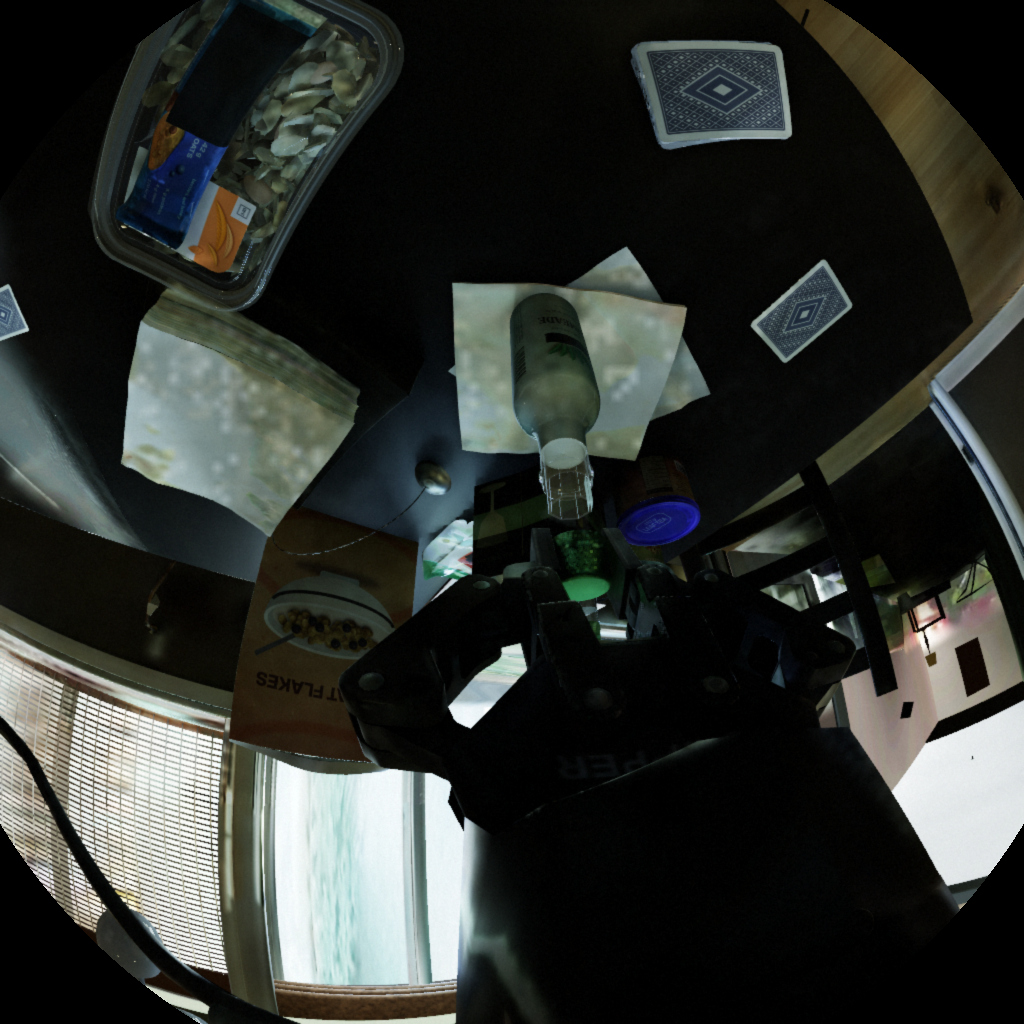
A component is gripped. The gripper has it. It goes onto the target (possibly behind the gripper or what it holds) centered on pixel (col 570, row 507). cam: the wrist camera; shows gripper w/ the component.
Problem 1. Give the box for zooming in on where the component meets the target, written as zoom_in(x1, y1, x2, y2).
zoom_in(500, 450, 660, 610)
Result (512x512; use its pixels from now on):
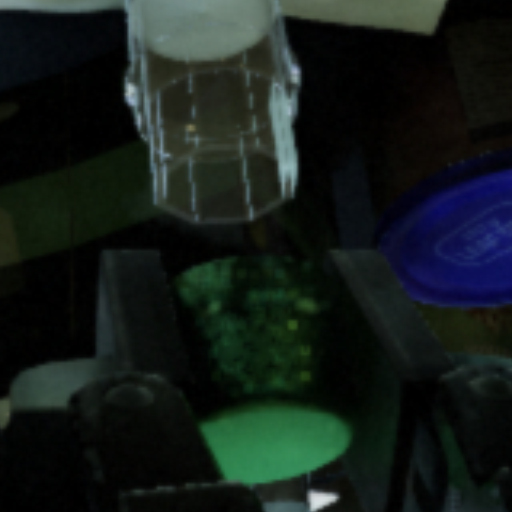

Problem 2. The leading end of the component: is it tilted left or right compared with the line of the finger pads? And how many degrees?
1° left

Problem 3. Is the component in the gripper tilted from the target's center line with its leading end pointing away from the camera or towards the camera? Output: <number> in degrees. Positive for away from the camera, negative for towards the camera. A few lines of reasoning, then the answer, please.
Leading end at (241, 307)
10 mm back along its center line: (251, 376)
If it were straight, that would be at (249, 378)
The difference has a component of 1.1 px towards the camera
At about 3.43 px/mm, that's 1.1 / 3.43 = 0.3 mm
Its rear end leans asin(0.3 / 10) = 2° that way, so its leading end points away from the camera
=> 2

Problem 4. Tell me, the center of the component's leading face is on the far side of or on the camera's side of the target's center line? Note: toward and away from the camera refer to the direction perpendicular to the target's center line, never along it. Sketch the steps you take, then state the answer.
Leading end at (241, 307), target at (227, 185)
Gap along the axis ≈ 20.8 mm
Pushed straight on, it lands at (226, 173)
Its miss has a component of 12.3 px towards the camera
Scale that way ≈ 4.07 px/mm
Offset = 12.3 / 4.07 = 3.0 mm
=> Camera's side
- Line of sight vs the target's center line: 57°
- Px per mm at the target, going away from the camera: 4.0
